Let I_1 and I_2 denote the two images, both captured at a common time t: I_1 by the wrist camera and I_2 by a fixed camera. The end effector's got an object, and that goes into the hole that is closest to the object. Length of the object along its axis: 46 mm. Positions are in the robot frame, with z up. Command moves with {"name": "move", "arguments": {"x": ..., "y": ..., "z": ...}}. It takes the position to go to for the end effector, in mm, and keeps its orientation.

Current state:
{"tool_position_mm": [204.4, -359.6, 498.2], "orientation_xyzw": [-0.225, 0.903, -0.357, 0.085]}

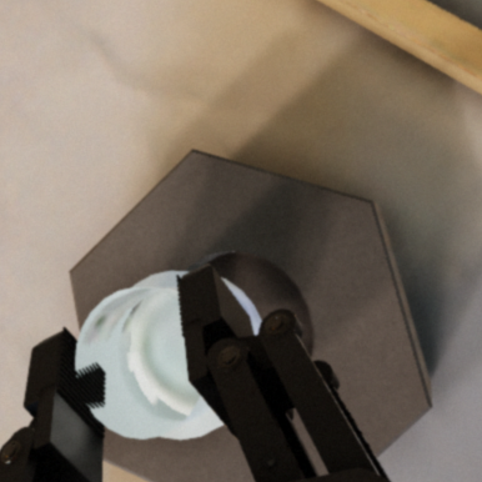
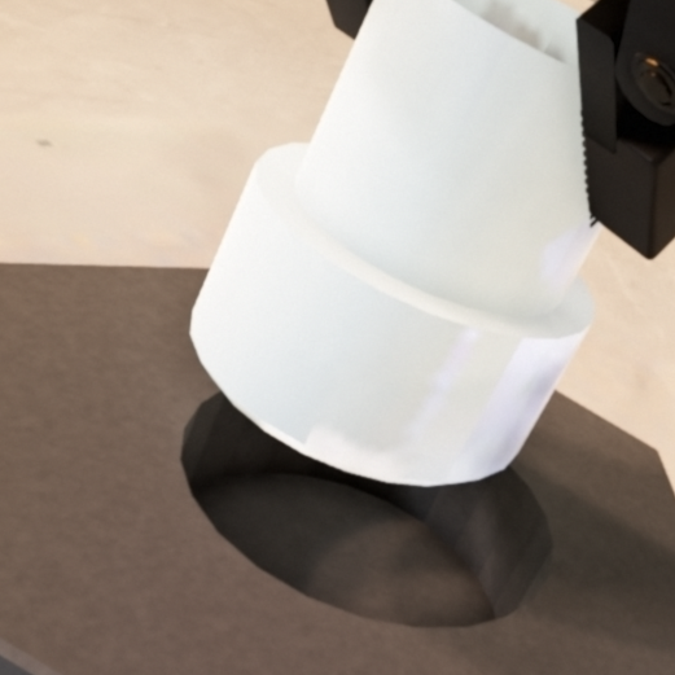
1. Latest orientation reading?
[-0.225, 0.903, -0.357, 0.085]
